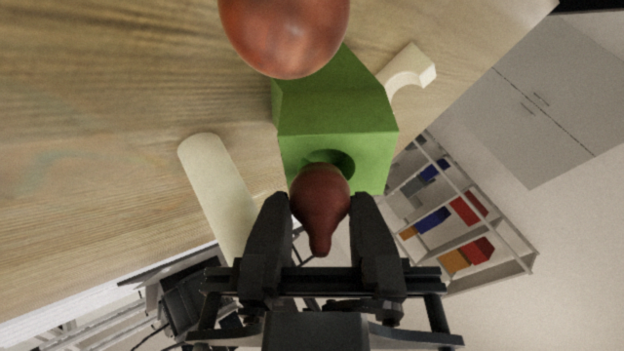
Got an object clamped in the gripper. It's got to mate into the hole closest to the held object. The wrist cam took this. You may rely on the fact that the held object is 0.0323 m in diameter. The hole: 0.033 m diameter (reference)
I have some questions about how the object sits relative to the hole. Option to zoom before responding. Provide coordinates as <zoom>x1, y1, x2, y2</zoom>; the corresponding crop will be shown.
<zoom>250, 110, 420, 280</zoom>
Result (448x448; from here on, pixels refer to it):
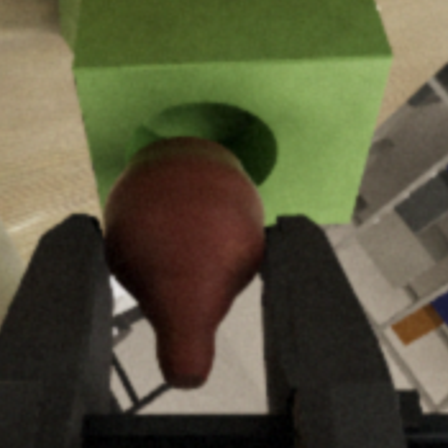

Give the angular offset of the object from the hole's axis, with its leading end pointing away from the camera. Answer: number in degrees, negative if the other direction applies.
0.9

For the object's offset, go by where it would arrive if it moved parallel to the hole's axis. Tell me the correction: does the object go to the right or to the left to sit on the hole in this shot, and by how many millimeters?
To the right, 4.0 millimeters

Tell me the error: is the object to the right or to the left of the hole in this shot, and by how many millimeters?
To the left, 4.0 millimeters

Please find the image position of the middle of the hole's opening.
[201, 157]

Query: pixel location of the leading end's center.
[183, 178]

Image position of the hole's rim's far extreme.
[202, 205]

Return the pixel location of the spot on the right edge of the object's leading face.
[245, 176]

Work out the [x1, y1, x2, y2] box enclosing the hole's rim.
[125, 101, 277, 205]

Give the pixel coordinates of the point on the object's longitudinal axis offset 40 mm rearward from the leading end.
[185, 355]

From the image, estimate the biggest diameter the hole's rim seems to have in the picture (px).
153 px

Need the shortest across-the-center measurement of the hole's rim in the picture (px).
102 px

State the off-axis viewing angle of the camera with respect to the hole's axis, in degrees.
48.1 deg

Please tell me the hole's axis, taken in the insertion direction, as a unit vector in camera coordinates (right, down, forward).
[0.00, -0.76, 0.65]

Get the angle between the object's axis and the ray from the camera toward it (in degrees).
48.9 deg

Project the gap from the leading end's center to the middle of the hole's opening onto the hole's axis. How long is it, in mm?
5.4 mm

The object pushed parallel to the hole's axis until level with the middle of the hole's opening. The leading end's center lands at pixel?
[182, 159]

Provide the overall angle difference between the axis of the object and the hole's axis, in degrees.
1.0 deg
